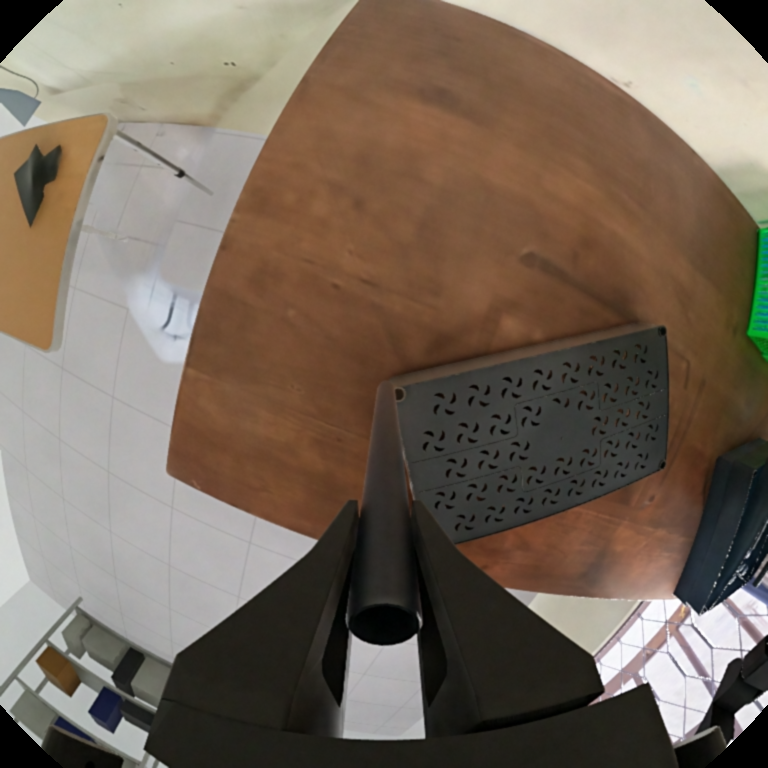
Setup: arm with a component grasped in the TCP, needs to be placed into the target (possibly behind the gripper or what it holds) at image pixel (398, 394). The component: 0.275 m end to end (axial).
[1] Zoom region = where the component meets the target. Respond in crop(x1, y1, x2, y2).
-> crop(310, 340, 410, 440)
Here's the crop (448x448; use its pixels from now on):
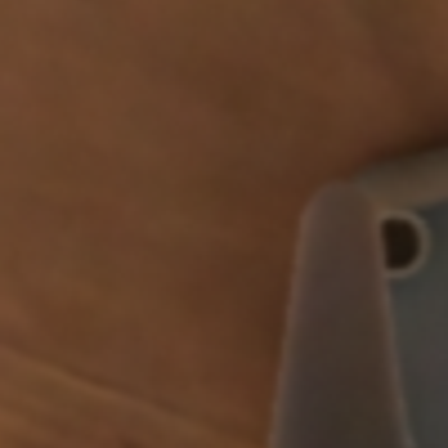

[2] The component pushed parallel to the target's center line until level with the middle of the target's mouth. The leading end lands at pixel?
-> (336, 180)

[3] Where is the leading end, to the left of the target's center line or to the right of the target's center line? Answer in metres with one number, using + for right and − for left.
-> -0.0138

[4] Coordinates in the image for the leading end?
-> (340, 209)

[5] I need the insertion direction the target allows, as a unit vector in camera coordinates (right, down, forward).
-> [-0.02, -0.18, 0.98]

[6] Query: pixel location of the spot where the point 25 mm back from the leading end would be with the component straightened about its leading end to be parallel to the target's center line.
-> (343, 233)

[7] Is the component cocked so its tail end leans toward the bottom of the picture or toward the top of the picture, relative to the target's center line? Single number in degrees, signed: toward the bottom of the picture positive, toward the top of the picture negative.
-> -1

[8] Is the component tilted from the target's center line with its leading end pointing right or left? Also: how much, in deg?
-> 1° right

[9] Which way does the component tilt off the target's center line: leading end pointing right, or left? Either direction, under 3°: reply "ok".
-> ok

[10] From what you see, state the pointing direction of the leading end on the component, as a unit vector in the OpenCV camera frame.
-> [0.01, -0.17, 0.99]

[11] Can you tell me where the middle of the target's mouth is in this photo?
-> (394, 244)

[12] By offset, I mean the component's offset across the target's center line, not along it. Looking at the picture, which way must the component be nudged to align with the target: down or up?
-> Down
